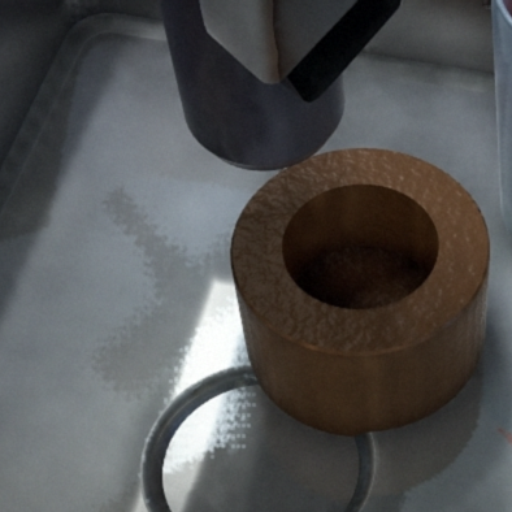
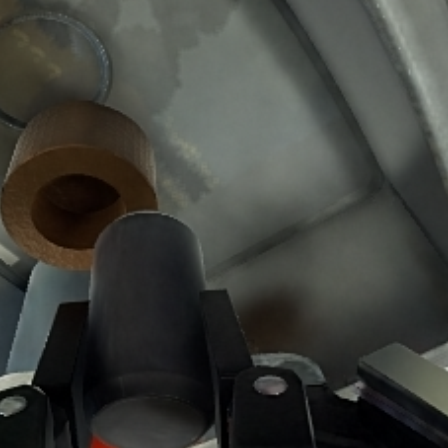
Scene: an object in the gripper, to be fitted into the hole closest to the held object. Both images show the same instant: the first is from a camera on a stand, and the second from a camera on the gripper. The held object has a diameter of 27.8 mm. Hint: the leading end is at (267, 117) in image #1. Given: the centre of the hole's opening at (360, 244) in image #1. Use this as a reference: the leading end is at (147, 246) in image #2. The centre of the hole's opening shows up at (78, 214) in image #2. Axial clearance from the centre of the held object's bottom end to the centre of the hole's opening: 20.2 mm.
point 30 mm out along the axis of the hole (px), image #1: (353, 135)
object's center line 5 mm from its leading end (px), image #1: (264, 98)
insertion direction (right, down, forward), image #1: [-0.02, 0.57, 0.82]
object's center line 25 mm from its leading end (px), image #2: (148, 316)
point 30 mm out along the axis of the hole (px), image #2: (70, 285)
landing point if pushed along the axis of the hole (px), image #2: (145, 201)
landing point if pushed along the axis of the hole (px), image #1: (276, 190)
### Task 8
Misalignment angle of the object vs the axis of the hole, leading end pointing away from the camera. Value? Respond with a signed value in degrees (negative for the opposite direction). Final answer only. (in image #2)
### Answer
1
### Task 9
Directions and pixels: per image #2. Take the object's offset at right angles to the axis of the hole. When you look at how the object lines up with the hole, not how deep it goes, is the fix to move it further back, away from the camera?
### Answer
Yes
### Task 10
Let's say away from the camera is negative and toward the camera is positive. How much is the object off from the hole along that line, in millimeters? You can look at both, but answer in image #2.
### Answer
+6 mm
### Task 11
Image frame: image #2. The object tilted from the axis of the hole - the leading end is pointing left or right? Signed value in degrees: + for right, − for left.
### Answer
1
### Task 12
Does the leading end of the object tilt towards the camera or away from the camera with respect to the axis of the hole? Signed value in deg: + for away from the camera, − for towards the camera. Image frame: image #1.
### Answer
2
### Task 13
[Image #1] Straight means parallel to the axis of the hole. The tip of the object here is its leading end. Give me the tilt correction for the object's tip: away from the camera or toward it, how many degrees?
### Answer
Toward the camera, 2°
